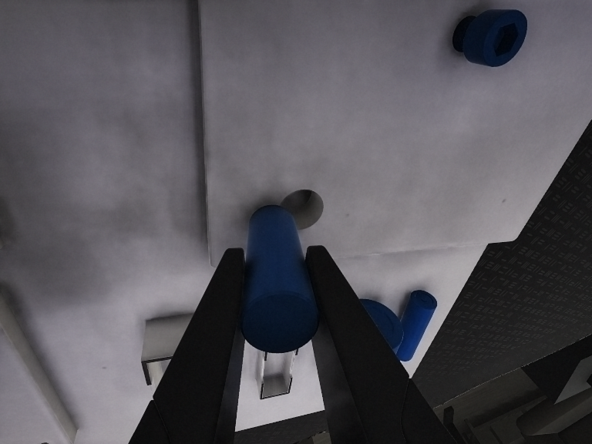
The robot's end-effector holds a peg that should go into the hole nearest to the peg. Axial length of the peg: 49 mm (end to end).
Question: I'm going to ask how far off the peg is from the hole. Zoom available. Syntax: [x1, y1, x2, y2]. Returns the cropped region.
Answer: [200, 150, 450, 400]
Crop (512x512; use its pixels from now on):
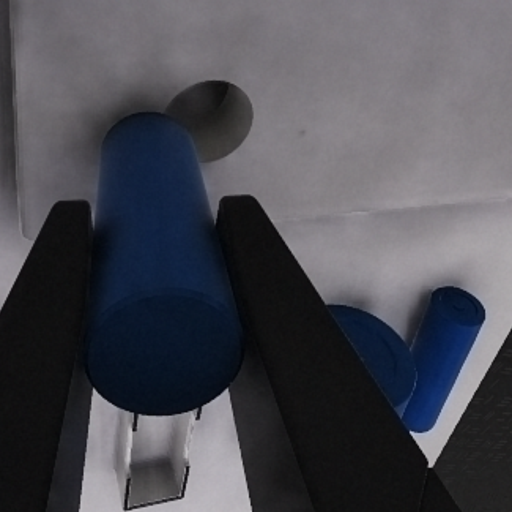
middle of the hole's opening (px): (207, 124)
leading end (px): (148, 155)
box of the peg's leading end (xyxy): [100, 110, 195, 197]
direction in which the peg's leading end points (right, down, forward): [-0.10, -0.39, 0.91]
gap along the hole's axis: 3.5 mm
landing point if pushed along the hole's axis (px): (143, 143)
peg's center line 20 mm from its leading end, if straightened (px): (177, 233)

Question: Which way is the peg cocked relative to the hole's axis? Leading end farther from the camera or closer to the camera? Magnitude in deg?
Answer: 14.1 deg farther

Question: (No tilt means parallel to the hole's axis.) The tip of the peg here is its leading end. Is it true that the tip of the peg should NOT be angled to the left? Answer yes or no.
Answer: no

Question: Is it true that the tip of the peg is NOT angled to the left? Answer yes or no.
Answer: yes
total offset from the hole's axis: 11.6 mm
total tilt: 14.9 deg
